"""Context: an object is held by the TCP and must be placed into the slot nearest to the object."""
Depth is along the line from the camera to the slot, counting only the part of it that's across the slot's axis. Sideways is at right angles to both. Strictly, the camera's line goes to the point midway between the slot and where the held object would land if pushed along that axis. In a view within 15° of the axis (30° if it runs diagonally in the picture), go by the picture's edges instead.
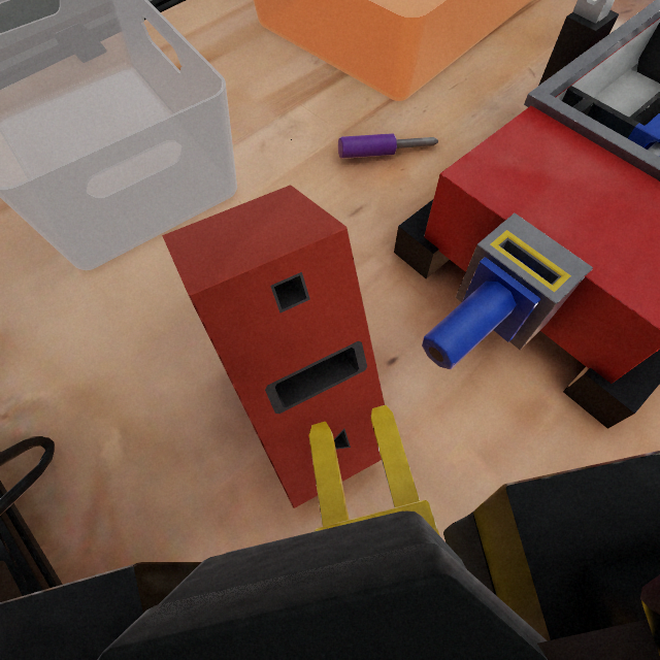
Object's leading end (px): (349, 415)
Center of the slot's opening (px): (318, 377)
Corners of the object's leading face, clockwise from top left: (309, 424), (387, 403), (388, 407), (311, 428)
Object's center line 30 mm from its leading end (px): (370, 509)
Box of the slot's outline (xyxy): [273, 346, 359, 408]
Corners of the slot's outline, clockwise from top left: (273, 385), (353, 346), (359, 370), (283, 408)
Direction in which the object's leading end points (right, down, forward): [-0.16, -0.70, 0.70]
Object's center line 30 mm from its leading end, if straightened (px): (401, 489)
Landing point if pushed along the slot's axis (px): (313, 366)
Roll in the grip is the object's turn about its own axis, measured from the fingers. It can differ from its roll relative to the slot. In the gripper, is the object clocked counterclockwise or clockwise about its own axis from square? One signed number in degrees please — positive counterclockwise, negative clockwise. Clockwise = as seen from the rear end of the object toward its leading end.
1
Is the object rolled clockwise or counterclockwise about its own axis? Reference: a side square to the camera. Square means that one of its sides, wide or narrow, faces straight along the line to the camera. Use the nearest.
Counterclockwise
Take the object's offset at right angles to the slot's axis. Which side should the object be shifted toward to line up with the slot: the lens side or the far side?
the far side
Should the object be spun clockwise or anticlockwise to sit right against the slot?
clockwise
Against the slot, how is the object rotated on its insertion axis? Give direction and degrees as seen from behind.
Anticlockwise 3°
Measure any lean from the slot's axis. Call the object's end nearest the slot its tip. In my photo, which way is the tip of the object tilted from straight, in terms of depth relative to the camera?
Toward the camera
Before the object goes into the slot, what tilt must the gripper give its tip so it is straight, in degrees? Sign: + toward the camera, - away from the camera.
-4°
